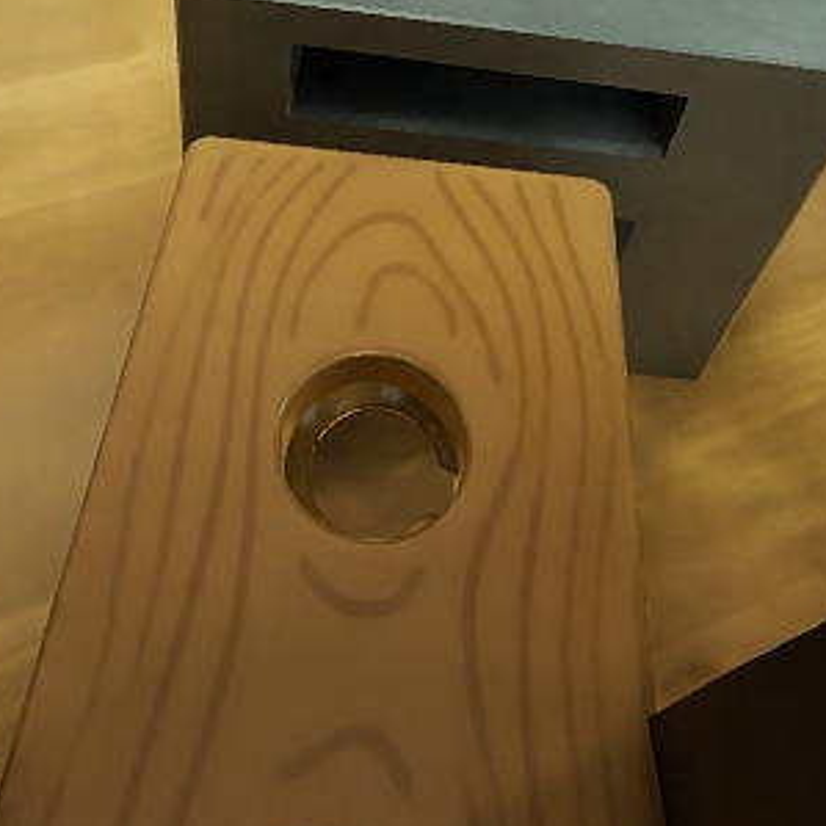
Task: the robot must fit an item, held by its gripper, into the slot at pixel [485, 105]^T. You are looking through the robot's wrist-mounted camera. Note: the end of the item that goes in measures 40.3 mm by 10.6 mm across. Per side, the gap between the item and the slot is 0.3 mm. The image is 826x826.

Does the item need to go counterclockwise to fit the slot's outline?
No
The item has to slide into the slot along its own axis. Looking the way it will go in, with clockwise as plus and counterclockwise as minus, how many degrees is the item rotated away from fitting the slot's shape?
-3°
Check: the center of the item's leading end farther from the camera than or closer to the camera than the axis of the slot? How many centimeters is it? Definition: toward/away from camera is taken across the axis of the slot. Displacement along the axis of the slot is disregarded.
farther, 0.12 cm
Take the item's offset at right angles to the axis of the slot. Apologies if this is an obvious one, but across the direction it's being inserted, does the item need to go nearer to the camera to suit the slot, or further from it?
nearer
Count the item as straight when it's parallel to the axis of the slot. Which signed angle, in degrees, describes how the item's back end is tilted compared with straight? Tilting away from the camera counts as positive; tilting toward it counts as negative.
+3°
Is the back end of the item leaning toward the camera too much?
No
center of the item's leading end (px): (398, 175)
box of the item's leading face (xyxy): [198, 127, 597, 220]
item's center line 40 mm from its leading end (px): (349, 648)
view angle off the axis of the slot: 48 degrees
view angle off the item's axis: 55 degrees
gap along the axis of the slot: 0.88 cm
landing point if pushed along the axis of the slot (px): (404, 109)
